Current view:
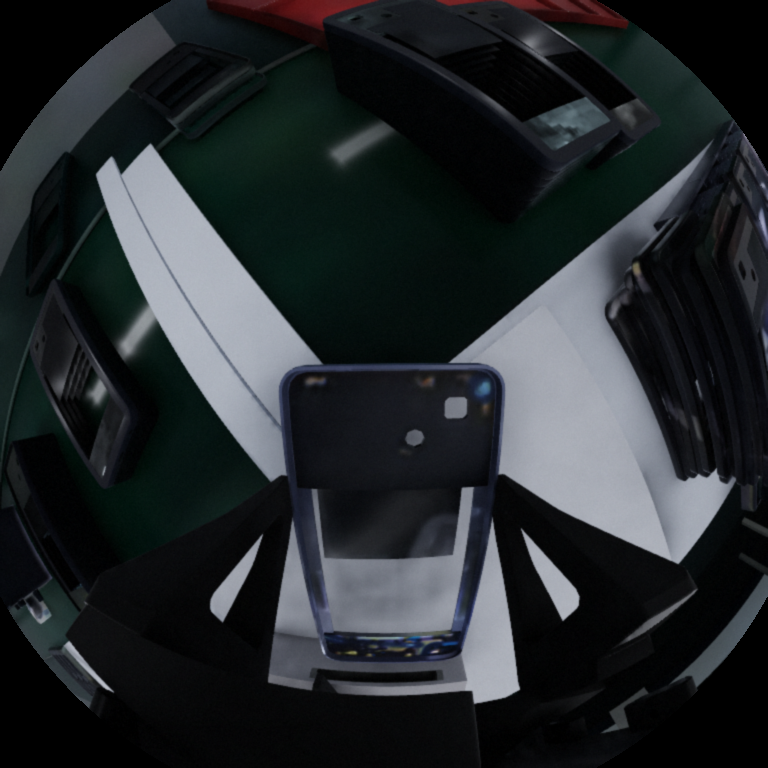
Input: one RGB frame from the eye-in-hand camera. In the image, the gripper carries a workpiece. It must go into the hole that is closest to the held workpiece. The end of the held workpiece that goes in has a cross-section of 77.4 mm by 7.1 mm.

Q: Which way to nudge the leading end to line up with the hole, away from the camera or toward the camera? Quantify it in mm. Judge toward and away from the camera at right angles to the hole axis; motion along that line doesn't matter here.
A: 5.7 mm away

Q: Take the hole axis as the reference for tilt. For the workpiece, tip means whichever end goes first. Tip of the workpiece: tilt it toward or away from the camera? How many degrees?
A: Toward, 4°

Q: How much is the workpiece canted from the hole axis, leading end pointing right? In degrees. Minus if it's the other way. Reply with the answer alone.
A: -1

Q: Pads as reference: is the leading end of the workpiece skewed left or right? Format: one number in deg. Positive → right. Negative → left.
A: 0
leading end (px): (392,658)
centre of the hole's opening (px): (375,677)
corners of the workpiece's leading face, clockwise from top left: (333,652), (450,651), (452,659), (332,660)
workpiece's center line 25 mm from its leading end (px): (392,637)
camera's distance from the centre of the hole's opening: 22.9 cm
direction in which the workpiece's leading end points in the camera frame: [0.01, 0.99, 0.13]
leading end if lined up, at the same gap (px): (373,652)
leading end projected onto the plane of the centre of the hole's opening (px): (393,683)
